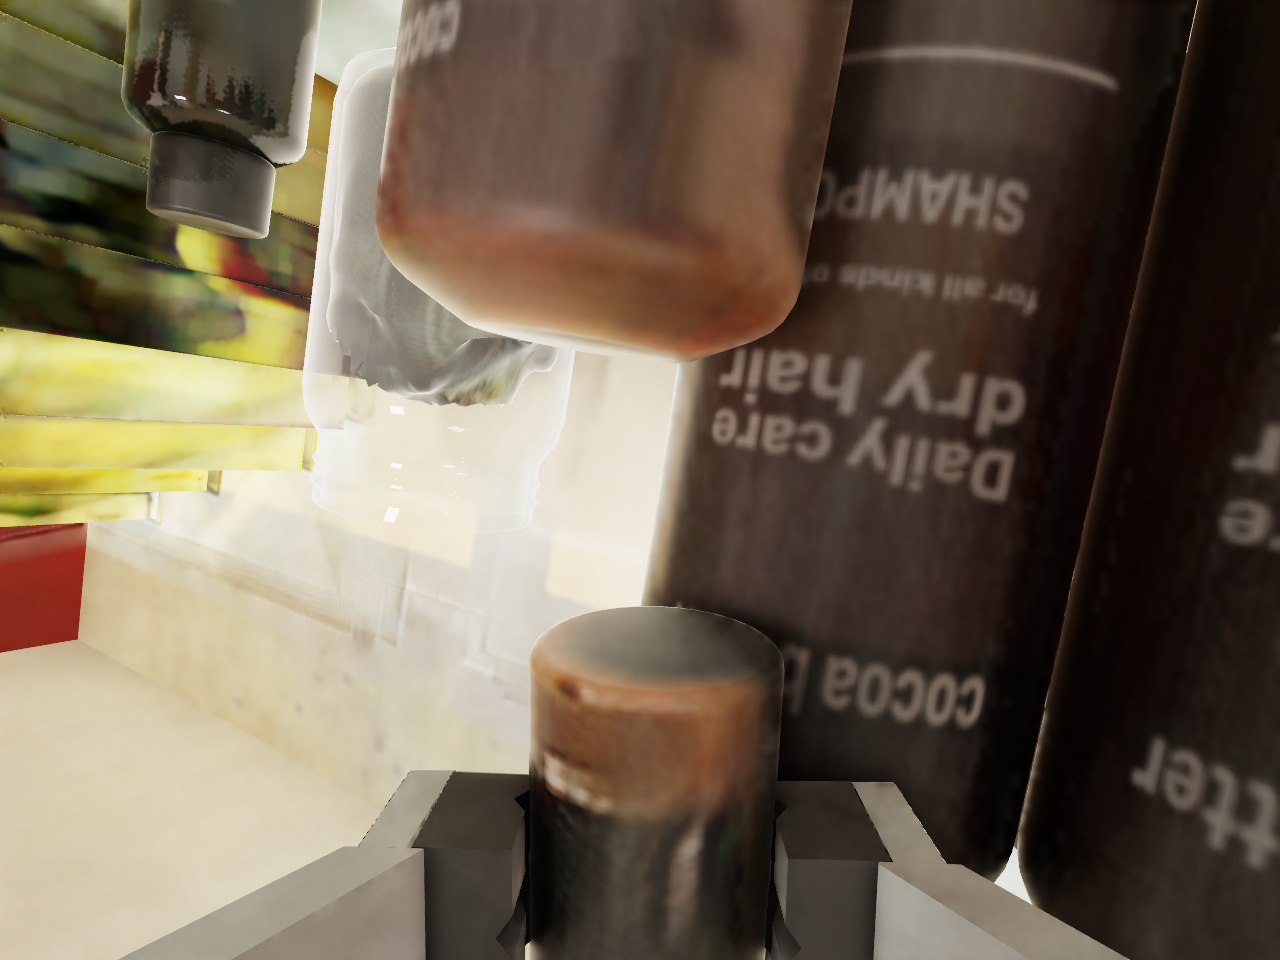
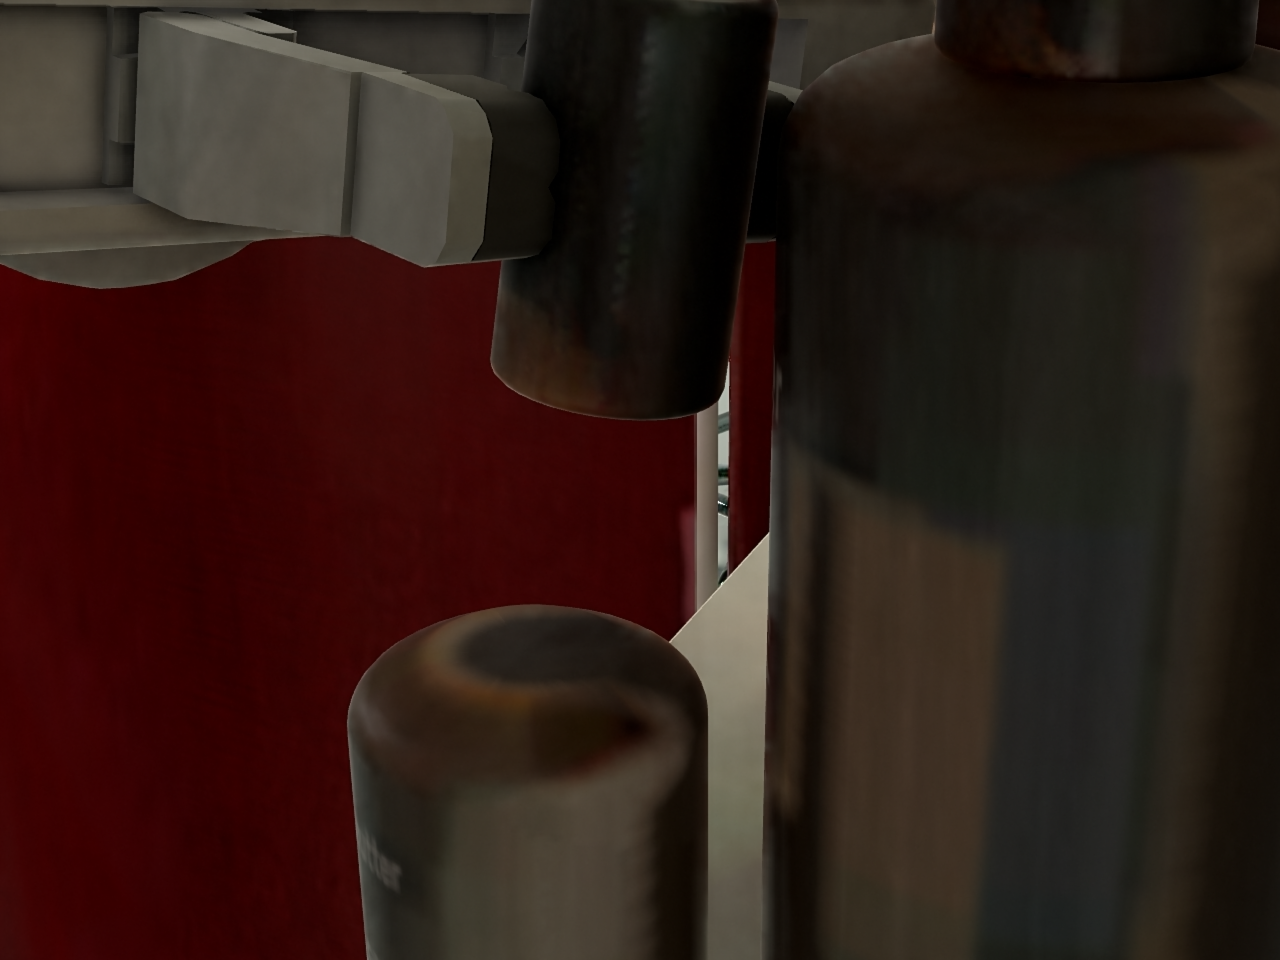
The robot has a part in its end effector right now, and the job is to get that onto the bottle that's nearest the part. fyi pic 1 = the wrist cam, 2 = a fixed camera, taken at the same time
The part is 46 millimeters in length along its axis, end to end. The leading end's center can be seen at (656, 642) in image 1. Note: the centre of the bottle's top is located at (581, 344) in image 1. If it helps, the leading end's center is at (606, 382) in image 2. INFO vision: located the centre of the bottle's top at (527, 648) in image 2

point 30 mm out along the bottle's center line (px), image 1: (540, 621)
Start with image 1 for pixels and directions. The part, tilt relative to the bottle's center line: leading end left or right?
left
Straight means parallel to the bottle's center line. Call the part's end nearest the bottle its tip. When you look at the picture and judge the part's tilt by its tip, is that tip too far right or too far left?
The tip is too far left.
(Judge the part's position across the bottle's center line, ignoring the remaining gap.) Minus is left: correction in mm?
-13 mm
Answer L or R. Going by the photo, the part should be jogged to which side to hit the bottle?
L
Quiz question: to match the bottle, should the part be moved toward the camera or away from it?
Away from it
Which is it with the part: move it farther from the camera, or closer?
Move it farther from the camera, 1 mm.
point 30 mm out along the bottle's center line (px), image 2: (519, 410)
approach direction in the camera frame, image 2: [0.01, 0.92, 0.39]
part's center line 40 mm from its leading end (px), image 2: (651, 38)
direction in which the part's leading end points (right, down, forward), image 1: [0.03, -0.99, -0.15]
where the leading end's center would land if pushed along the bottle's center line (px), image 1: (702, 363)
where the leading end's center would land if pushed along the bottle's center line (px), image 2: (609, 615)
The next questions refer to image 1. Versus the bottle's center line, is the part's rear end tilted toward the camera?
no
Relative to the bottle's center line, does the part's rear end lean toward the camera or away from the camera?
away
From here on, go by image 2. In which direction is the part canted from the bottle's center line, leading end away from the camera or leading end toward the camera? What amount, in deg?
toward, 1 deg
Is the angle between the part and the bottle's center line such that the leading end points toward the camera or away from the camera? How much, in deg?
toward, 1 deg
